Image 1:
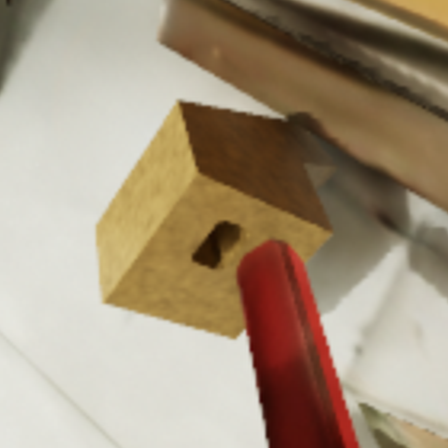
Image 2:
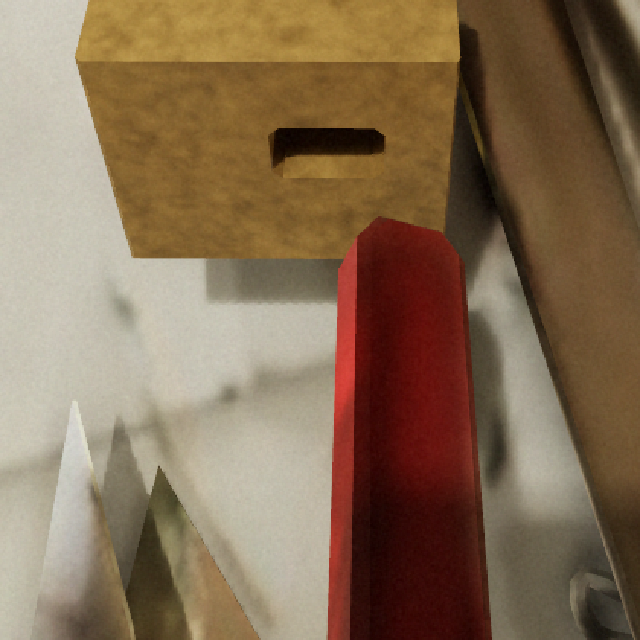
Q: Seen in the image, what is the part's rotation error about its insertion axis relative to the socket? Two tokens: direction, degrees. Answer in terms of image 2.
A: clockwise 20.1
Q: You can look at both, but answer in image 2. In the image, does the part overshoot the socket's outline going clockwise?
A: Yes.
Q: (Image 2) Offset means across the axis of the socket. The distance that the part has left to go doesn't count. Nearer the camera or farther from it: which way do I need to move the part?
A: Nearer the camera.
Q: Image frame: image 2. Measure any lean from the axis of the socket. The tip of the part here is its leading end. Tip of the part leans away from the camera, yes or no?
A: Yes
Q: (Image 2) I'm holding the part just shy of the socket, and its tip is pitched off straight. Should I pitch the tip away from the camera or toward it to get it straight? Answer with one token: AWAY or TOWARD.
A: TOWARD
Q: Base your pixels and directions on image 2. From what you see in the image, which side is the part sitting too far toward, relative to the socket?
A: The right
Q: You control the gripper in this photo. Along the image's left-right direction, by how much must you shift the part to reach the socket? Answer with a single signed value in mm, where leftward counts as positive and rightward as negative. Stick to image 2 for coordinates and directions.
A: +14.0 mm
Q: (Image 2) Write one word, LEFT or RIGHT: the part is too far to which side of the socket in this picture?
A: RIGHT
